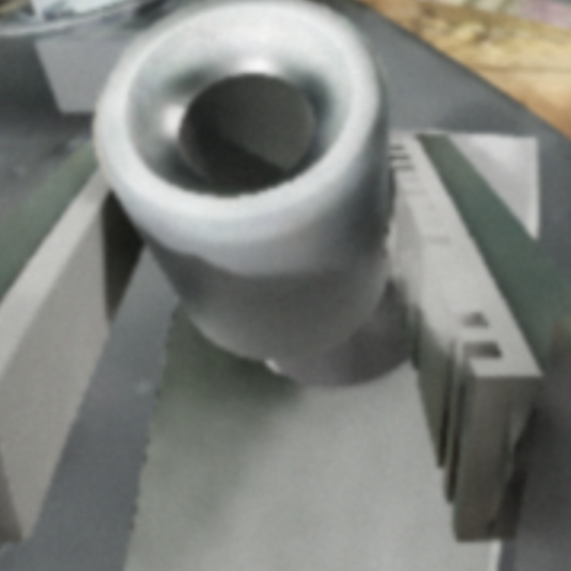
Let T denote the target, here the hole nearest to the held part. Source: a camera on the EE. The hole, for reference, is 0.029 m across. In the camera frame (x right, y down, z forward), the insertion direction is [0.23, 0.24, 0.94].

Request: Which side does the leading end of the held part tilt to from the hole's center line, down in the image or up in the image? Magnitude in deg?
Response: Down, 3°
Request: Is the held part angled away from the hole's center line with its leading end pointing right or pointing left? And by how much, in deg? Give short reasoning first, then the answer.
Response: Leading end at (281, 258)
30 mm back along its center line: (244, 125)
If it were straight, that would be at (192, 144)
The difference has a component of 50.6 px right
At about 10.18 px/mm, that's 50.6 / 10.18 = 5.0 mm
Its rear end leans asin(5.0 / 30) = 10° that way, so its leading end points left
Final answer: Left, 10°
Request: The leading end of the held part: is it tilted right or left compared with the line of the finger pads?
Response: Right
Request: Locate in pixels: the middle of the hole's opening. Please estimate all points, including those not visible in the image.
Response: (338, 280)
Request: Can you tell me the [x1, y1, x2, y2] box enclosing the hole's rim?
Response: [235, 181, 448, 387]
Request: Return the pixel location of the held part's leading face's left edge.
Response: (175, 260)
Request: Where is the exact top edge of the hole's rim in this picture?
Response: (338, 182)
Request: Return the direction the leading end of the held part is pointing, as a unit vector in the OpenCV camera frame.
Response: [0.06, 0.30, 0.95]
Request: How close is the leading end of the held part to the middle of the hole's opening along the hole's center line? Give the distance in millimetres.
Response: 9.0 mm
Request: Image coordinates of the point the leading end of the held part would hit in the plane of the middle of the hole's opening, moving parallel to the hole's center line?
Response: (299, 282)
